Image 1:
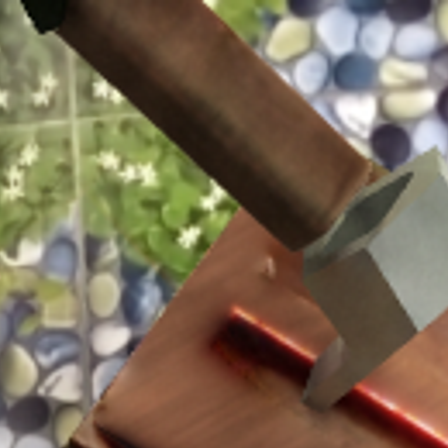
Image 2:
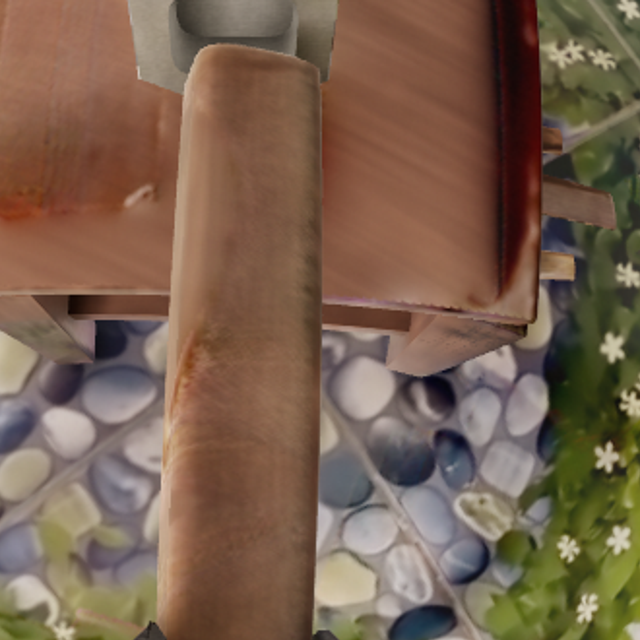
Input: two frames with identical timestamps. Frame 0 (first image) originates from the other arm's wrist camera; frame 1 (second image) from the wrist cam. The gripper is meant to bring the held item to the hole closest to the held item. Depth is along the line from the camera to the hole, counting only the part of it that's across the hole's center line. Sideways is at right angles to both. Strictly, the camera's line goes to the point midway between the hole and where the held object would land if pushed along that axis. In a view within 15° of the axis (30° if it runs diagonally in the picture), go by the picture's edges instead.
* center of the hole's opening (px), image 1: (364, 215)
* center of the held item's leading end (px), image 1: (334, 216)
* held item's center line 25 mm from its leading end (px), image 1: (291, 174)
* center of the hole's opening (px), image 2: (233, 36)
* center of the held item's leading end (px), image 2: (250, 73)
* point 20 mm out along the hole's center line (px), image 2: (231, 83)
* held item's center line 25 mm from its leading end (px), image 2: (248, 154)
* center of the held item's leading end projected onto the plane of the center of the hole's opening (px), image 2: (250, 54)
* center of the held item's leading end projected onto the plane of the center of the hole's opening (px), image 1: (344, 232)
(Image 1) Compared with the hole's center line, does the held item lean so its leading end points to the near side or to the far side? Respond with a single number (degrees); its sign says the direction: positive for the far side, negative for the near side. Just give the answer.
-8.7
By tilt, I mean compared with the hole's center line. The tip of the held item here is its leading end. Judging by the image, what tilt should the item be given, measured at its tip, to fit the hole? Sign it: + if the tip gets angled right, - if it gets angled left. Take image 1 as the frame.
-9.6°
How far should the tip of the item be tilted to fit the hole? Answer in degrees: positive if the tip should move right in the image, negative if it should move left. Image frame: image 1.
-9.6°
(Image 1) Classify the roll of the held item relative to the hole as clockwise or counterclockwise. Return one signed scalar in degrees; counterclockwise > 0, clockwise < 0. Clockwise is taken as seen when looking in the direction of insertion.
-15.9
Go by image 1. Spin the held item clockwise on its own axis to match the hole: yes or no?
no
